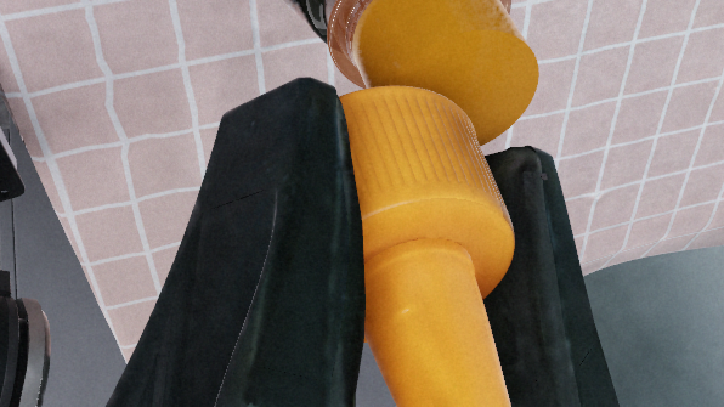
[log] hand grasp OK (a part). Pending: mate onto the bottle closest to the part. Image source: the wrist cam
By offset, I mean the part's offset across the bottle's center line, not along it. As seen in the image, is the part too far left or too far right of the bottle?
Too far left

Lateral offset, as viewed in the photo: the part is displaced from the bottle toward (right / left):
Left

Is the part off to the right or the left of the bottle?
It's off to the left.

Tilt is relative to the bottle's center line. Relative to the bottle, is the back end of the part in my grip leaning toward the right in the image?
No

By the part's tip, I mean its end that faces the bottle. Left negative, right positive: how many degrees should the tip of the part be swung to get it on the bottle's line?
-1.6°
